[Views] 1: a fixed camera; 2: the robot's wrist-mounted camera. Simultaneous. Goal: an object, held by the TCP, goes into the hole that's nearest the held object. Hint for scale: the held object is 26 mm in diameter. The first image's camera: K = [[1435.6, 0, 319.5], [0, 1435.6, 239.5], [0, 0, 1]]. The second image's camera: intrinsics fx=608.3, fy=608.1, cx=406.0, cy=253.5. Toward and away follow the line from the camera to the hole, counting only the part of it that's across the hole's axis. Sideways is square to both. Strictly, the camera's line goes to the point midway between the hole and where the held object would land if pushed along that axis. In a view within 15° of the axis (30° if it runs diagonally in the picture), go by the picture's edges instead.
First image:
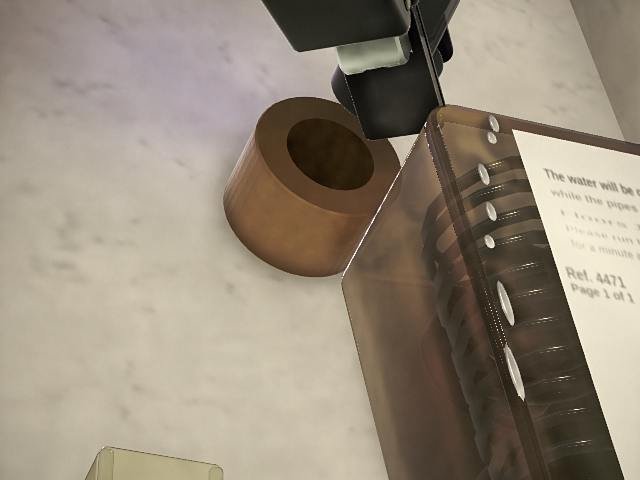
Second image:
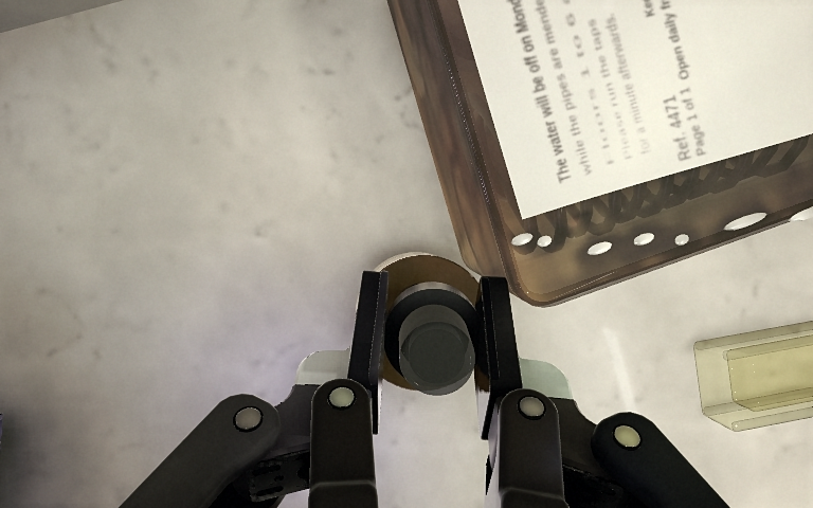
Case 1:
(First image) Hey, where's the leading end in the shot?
x=374, y=97
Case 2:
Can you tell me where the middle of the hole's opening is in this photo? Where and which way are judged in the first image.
x=330, y=153
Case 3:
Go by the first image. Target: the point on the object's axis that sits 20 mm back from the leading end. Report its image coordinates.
x=403, y=39
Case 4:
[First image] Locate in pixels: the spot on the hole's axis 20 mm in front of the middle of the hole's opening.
x=358, y=104
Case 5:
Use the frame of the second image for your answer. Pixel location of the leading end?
x=431, y=326
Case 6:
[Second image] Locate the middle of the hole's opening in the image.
x=423, y=323
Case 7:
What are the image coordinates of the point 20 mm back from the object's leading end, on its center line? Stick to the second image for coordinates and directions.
x=434, y=340
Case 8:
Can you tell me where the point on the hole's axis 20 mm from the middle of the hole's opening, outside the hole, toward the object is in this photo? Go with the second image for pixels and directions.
x=431, y=334
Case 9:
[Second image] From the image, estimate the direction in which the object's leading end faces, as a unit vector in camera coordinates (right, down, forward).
[0.01, -0.06, 1.00]
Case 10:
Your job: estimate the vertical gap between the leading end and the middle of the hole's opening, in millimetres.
24
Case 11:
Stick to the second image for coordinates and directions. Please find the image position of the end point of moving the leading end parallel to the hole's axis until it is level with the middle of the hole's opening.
x=422, y=314
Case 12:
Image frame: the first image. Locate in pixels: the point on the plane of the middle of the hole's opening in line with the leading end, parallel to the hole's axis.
x=340, y=156
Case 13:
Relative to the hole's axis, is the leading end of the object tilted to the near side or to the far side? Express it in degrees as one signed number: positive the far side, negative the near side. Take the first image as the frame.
-5
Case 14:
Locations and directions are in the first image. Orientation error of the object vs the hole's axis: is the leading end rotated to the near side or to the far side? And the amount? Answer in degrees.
5° to the near side
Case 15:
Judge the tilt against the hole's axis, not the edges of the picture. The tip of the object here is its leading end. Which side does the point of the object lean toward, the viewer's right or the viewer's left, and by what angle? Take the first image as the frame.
The viewer's right, 3°
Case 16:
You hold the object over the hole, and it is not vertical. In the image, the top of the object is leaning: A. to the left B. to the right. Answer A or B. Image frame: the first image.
A
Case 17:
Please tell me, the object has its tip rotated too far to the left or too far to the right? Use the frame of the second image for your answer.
Too far to the right.
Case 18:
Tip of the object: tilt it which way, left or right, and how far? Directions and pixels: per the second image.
5° to the left
